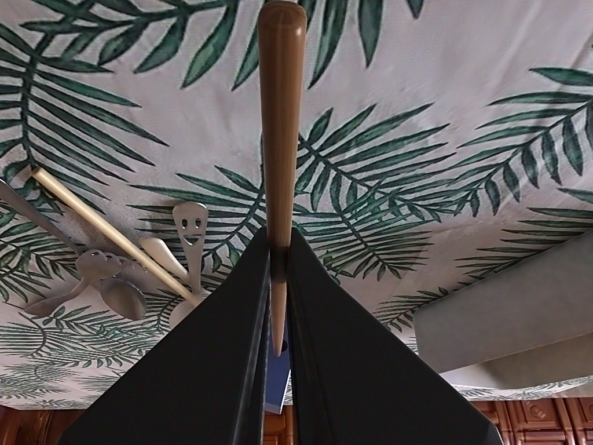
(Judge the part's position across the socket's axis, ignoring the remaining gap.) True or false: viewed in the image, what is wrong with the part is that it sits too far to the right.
False

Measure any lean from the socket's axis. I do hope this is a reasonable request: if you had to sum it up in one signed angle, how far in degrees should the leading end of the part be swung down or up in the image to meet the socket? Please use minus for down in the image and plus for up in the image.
-4.7°

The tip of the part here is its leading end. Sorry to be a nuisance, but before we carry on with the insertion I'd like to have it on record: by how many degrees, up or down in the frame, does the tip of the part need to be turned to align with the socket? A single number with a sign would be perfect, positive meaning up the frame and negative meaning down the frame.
-4.7°

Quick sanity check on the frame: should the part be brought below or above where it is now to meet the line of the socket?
Above
